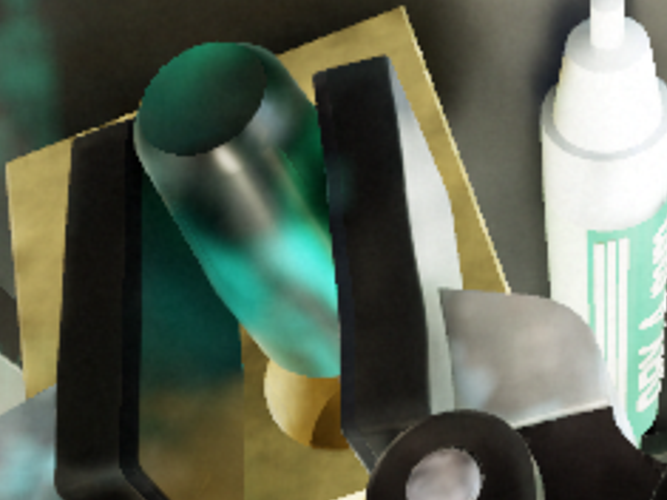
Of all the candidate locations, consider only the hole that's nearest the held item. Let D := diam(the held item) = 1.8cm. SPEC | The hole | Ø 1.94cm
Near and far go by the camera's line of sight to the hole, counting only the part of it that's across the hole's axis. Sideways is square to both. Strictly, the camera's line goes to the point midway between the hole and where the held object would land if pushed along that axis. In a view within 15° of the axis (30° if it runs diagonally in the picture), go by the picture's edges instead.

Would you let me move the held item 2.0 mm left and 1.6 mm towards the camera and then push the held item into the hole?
No. Tilt the held item's rear end 4° right and 4° away from the camera, pivoting on its leading end. Then make that move, and push it straight in.
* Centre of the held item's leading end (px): (333, 297)
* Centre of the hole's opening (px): (351, 368)
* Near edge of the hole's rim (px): (390, 436)
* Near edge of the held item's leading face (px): (371, 362)
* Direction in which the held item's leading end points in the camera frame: [0.31, 0.46, 0.83]
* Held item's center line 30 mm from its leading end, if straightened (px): (222, 99)
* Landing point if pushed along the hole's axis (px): (362, 348)
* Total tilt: 6°
